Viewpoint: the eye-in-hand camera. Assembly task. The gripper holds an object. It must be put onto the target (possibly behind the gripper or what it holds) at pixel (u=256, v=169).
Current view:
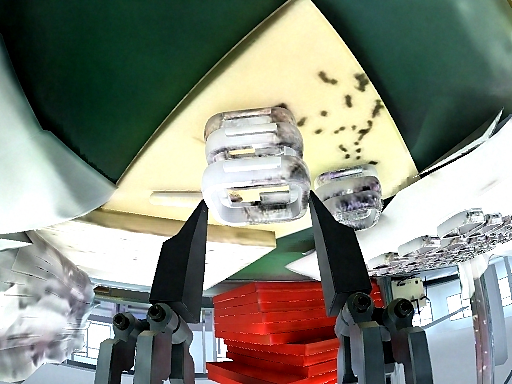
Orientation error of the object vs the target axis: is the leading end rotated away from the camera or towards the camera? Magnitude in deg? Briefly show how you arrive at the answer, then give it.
If it were straight, the object would be seen about 59° from end-on
It's seen about 56° from end-on
Its rear end leans 59 - 56 = 3° towards the camera, so its leading end points away from the camera
So: away, 3°
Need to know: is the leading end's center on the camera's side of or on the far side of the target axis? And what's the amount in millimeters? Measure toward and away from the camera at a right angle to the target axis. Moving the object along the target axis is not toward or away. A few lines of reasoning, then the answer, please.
Leading end at (257, 185), target at (256, 169)
Gap along the axis ≈ 10.2 mm
Pushed straight on, it lands at (256, 168)
Its miss has a component of 1.0 px towards the camera
Scale that way ≈ 1.1 px/mm
Offset = 1.0 / 1.1 = 0.9 mm
So: camera's side, 0.9 mm
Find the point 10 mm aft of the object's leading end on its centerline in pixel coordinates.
(257, 202)
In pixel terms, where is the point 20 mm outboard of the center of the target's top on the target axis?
(258, 203)
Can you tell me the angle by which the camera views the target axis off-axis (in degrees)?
55°
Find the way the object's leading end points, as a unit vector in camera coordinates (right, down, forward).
[-0.03, -0.84, 0.54]
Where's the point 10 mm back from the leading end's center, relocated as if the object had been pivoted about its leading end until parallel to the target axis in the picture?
(258, 203)
